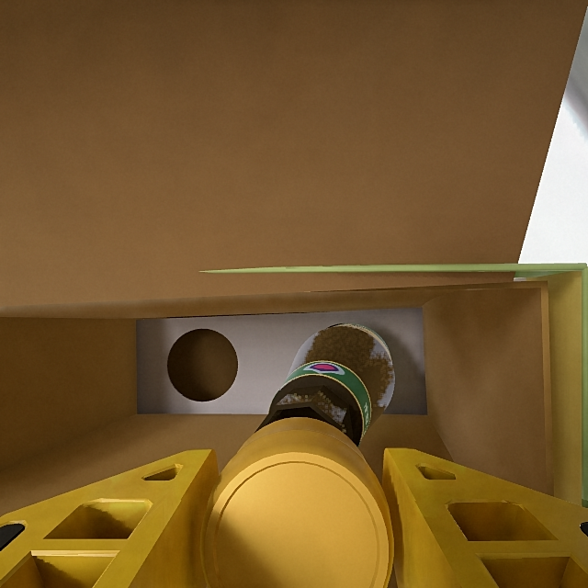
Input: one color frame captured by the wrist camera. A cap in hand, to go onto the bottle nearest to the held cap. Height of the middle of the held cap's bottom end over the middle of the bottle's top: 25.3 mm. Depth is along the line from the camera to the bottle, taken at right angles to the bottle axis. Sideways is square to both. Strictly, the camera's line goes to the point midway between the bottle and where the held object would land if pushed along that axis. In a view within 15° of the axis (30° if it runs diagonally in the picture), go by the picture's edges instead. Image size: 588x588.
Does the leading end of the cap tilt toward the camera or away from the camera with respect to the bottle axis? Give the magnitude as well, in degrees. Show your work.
If it were straight, the cap would be seen about 24° from end-on
It's seen about 14° from end-on
Its back end leans 24 - 14 = 10° toward the camera, so its leading end points away from the camera
Final answer: away, 10 degrees
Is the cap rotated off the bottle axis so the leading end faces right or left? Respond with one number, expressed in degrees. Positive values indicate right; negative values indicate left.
-5
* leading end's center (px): [299, 490]
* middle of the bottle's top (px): [298, 448]
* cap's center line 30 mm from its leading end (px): [296, 539]
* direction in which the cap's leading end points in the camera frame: [0.03, 0.16, 0.99]
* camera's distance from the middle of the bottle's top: 13.9 cm
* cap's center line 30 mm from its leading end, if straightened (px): [267, 559]
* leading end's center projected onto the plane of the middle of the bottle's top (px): [315, 456]
